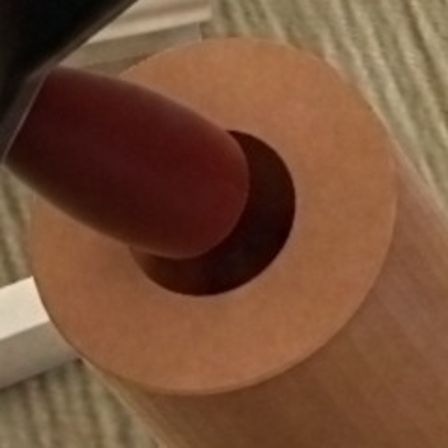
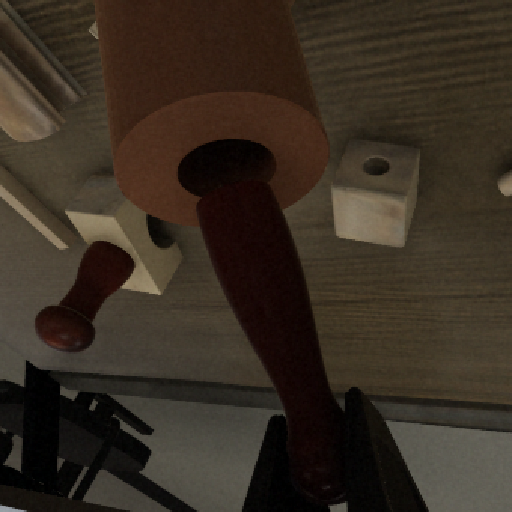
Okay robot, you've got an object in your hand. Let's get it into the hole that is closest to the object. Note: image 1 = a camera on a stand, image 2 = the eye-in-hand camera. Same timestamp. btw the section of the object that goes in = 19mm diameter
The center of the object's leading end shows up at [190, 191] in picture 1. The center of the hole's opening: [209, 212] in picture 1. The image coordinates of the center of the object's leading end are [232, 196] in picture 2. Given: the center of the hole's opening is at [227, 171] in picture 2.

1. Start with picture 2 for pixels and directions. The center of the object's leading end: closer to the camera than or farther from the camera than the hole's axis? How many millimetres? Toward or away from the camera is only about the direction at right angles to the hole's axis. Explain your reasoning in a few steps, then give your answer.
Picture 2: leading end at [232, 196], hole at [227, 171]
Picture 1: leading end at [190, 191], hole at [209, 212]
Let g be the gap along the axis, d the offset away from picture 2's camera, and s the offset to the right in picture 2
s ≈ 0.0 mm
In picture 2 it looks 5.7 mm out along the axis: 0.81 g + 0.59 d = 5.7
In picture 1 it looks -0.2 mm across the axis (right is positive): -0.72 d - 0.69 s = -0.2
Solving: g = 6.8 mm, d = 0.3 mm
Answer: farther, 0.3 mm
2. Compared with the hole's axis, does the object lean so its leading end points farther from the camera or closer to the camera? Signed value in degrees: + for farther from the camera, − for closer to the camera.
-13
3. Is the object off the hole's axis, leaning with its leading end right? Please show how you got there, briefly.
Leading end at [232, 196]
50 mm back along its center line: [307, 405]
If it were straight, that would be at [276, 408]
The difference has a component of 32.2 px right
At about 4.9 px/mm, that's 32.2 / 4.9 = 6.6 mm
Its back end leans asin(6.6 / 50) = 8° that way, so its leading end points left
Answer: no
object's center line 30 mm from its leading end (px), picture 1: [62, 129]
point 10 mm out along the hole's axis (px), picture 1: [185, 182]
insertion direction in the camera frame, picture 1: [0.29, 0.35, 0.89]
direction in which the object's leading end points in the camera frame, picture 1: [0.50, 0.23, 0.83]
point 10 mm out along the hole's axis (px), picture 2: [235, 207]
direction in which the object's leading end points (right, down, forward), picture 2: [-0.35, -0.93, 0.13]
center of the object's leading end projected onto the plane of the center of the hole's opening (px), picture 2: [227, 172]
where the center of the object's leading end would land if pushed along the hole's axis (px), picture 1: [207, 212]
